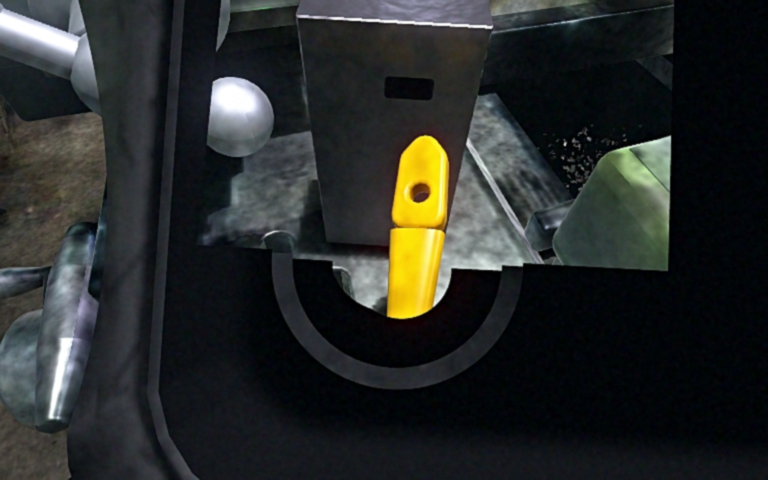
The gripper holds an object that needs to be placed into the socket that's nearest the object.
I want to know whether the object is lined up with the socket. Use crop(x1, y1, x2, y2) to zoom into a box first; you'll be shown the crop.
crop(190, 10, 510, 330)
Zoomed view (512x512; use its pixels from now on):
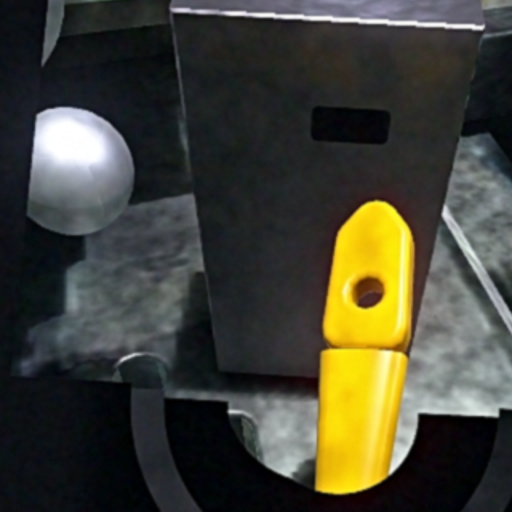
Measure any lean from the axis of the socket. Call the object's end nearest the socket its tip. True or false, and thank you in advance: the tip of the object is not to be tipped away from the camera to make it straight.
False
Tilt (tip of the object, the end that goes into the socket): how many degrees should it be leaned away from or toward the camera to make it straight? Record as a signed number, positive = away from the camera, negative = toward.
19°
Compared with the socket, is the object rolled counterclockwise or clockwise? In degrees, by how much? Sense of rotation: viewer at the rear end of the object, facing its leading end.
15° counterclockwise
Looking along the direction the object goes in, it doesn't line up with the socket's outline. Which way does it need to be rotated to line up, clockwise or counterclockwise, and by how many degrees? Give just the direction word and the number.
clockwise 15
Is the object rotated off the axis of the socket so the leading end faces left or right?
Right
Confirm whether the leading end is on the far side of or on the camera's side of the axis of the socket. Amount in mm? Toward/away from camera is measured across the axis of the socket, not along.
3.6 mm to the far side
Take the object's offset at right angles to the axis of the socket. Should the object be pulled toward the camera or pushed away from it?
pulled
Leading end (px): (379, 208)
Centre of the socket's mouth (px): (350, 125)
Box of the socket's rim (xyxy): [310, 105, 391, 145]
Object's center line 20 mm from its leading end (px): (368, 315)
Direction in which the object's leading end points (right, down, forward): [0.12, -0.95, 0.30]
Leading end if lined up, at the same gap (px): (347, 191)
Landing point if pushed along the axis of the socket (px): (379, 142)
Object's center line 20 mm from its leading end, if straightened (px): (379, 294)
